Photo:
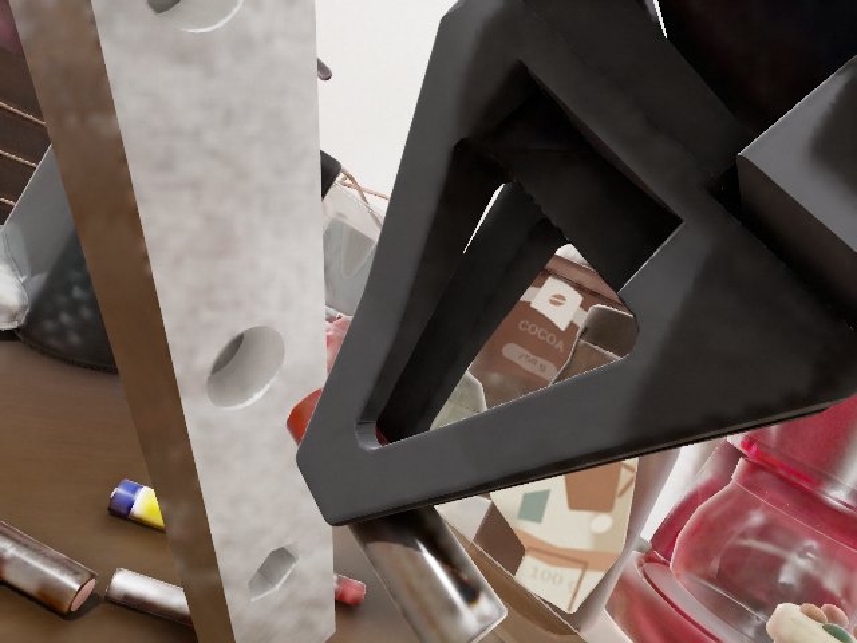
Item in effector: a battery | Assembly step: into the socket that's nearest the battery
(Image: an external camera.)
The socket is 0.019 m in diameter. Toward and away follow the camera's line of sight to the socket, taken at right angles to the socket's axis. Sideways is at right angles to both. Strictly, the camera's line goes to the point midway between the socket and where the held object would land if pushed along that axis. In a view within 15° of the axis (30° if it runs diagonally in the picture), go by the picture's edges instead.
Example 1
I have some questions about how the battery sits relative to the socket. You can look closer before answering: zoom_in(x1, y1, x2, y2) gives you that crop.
zoom_in(150, 203, 590, 643)
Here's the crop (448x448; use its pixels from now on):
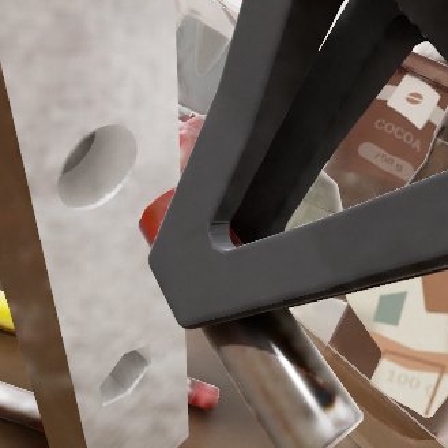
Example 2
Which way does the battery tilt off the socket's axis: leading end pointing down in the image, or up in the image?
Up
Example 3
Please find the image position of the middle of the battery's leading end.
(167, 203)
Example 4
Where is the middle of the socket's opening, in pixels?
(99, 168)
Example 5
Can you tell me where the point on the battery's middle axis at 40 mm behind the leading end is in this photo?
(291, 389)
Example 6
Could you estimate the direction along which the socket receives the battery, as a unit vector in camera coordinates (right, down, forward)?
[-0.77, -0.42, 0.48]
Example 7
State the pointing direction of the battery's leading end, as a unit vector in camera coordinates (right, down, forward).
[-0.58, -0.68, 0.45]
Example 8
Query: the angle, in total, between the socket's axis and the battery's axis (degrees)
19°
